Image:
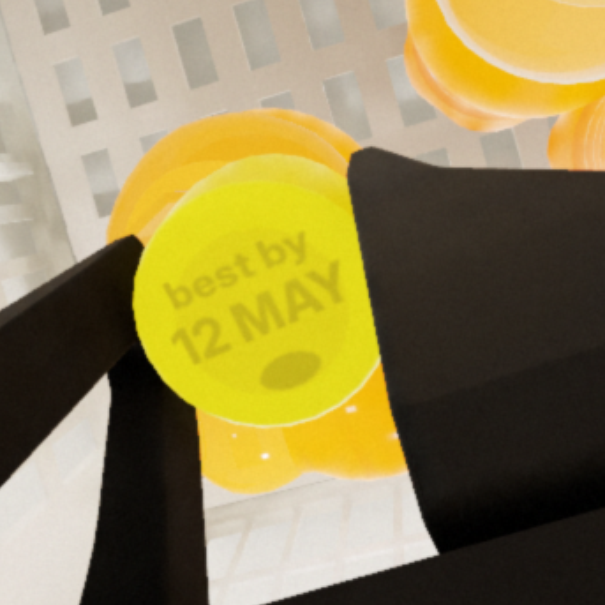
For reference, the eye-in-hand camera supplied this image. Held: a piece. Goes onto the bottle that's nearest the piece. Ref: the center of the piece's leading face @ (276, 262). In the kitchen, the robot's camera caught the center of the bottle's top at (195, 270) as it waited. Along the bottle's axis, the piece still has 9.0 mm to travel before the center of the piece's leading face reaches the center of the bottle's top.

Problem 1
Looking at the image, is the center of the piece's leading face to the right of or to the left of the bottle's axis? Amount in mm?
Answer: Right, 12.6 mm
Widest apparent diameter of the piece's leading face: 220 px
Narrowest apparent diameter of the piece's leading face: 209 px
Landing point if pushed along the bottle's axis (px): (285, 255)

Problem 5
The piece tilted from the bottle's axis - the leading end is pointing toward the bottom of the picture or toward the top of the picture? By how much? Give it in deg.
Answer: Up, 9.7°

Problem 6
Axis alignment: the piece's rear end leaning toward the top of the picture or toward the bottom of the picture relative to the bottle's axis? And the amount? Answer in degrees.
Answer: Down, 9.7°
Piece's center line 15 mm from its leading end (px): (264, 300)

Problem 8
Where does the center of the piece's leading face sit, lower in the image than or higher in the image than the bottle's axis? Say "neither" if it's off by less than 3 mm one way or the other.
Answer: neither

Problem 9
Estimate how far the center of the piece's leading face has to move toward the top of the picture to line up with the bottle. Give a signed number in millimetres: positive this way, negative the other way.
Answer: -2.3
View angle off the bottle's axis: 15.1°

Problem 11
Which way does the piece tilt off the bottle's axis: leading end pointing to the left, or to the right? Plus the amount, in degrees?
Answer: Left, 2.6°

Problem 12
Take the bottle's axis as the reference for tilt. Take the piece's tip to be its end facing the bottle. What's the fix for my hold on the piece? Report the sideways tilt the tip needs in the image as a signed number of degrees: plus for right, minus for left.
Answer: 2.6°
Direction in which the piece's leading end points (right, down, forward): [0.08, -0.25, 0.97]
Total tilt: 10.0°
